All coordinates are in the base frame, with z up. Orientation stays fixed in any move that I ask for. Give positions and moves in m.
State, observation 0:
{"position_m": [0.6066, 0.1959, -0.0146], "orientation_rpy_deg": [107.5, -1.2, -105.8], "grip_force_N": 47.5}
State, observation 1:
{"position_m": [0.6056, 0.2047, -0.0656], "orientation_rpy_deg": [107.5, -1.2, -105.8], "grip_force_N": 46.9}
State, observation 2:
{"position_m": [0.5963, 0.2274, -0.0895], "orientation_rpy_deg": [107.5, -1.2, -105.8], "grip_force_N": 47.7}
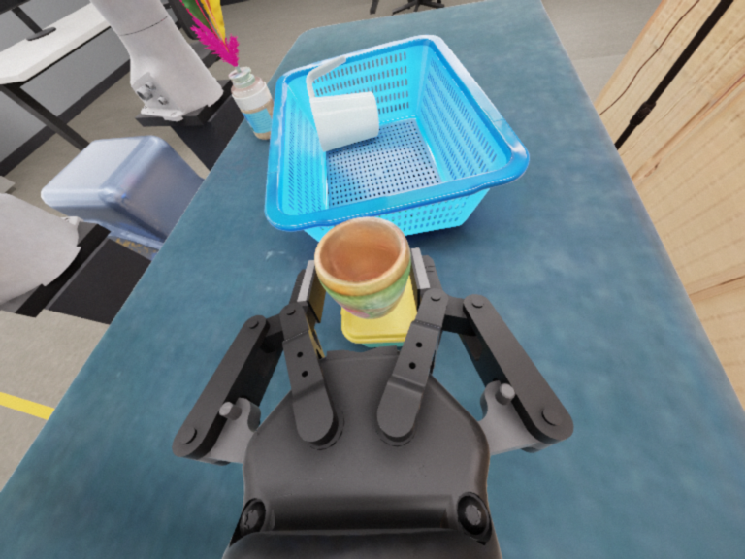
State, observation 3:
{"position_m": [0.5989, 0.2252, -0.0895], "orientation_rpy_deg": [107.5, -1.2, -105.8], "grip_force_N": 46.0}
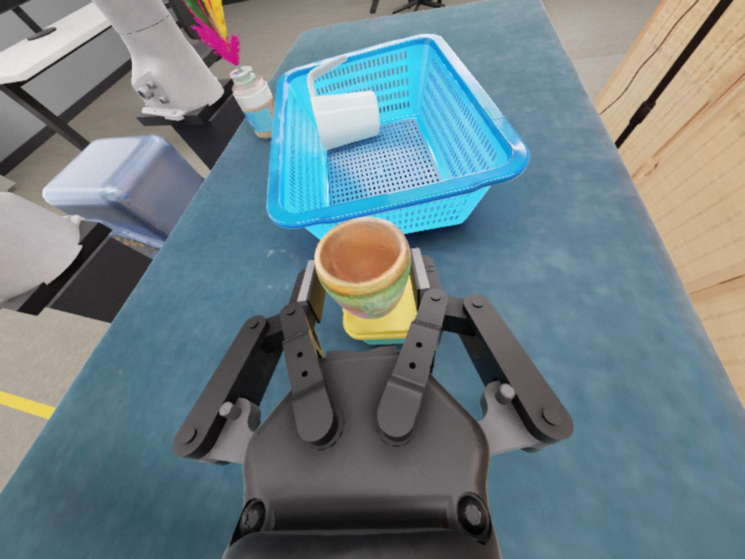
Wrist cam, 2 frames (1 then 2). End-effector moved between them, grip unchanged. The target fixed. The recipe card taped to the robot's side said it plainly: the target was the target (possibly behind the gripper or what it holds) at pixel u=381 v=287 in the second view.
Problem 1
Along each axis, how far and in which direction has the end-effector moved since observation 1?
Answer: [-0.0067, 0.0205, -0.0239]

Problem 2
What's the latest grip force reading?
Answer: 46.0 N

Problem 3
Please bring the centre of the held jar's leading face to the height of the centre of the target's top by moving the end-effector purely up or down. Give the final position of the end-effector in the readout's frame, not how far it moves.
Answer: [0.5989, 0.2252, -0.1193]
